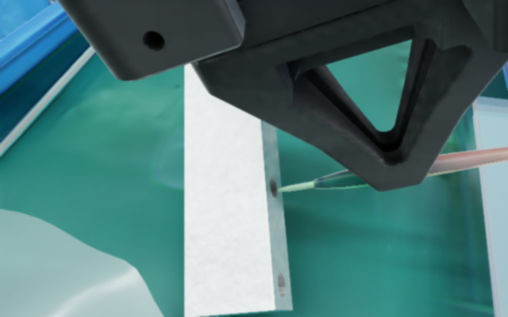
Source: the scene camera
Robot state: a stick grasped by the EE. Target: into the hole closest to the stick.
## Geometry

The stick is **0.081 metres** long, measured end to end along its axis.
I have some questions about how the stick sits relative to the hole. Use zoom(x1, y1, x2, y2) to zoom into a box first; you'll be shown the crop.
zoom(260, 130, 370, 240)
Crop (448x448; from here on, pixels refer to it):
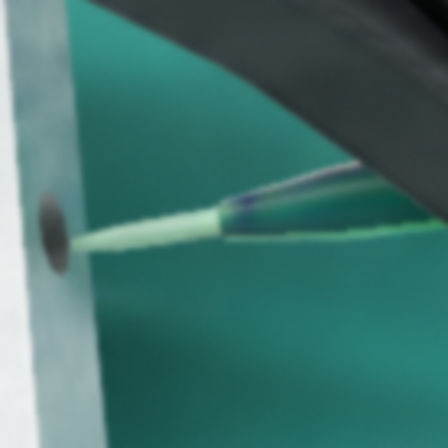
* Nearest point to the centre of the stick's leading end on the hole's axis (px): (77, 228)
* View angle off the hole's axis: 73 degrees
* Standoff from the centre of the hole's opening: 2.2 mm
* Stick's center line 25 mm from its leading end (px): (367, 198)
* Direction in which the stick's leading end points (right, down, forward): [-0.93, 0.18, 0.31]

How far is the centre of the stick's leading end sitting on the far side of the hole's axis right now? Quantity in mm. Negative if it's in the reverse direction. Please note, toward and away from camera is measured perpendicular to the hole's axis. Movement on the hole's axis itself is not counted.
-2.1
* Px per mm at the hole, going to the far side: 3.4
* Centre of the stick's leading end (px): (73, 245)

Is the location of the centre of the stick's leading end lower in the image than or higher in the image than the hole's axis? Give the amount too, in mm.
Lower, 1.3 mm

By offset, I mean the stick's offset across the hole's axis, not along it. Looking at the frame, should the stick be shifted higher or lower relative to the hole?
Higher
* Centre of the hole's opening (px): (53, 232)
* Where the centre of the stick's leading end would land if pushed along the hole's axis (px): (49, 249)

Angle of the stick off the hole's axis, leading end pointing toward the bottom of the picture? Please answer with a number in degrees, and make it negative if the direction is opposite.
-1
